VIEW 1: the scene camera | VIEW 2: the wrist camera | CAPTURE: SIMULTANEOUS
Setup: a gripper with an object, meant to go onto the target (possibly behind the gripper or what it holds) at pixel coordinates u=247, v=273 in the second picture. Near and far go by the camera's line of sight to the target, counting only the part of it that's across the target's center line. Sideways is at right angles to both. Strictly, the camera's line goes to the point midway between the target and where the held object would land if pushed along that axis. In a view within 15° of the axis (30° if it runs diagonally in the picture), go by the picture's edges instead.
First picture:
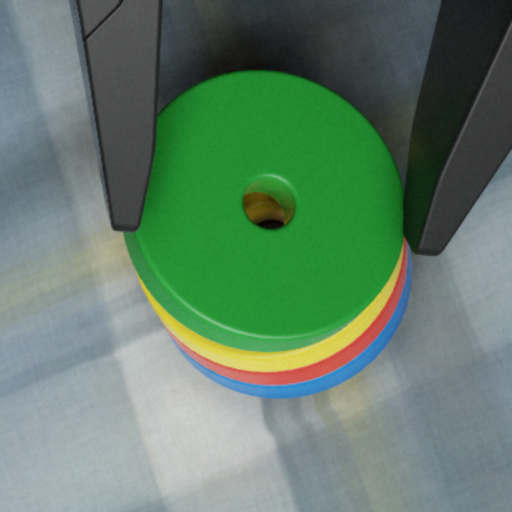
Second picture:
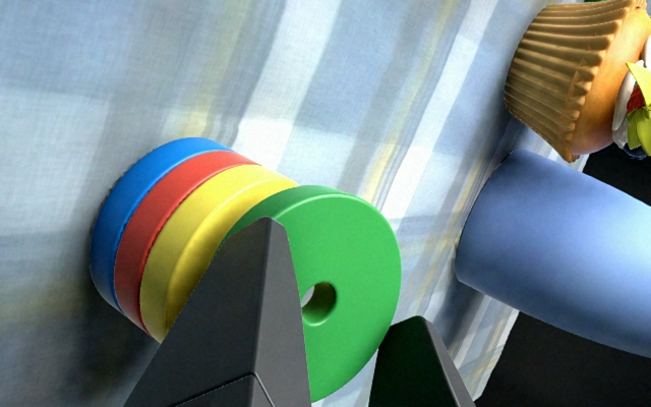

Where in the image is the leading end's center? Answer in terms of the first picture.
(257, 218)

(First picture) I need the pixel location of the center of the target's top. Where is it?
(264, 228)

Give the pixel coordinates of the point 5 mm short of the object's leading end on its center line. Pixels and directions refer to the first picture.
(265, 207)

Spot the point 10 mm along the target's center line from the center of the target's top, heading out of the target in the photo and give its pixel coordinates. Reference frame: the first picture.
(255, 207)

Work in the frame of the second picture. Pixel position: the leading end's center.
(296, 289)

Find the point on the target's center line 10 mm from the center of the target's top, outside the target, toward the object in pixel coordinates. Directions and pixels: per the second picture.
(283, 296)

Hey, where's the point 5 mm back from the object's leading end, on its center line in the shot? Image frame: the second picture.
(310, 298)

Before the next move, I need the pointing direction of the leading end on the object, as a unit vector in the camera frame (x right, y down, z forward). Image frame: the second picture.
[-0.59, -0.24, 0.77]

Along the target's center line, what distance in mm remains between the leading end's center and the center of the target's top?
12.2 mm

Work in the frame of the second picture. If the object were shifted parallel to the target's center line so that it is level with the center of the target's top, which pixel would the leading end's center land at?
(252, 262)

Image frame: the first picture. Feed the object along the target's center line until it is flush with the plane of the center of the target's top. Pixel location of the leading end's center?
(268, 243)

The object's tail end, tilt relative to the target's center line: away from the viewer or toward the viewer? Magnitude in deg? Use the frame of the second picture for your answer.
Toward, 21 deg

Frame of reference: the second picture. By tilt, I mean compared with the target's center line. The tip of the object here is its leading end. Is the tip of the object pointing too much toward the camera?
No

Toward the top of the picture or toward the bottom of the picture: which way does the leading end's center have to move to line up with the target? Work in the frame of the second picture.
Down

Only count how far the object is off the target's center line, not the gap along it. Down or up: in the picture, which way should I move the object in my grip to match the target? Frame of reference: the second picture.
down
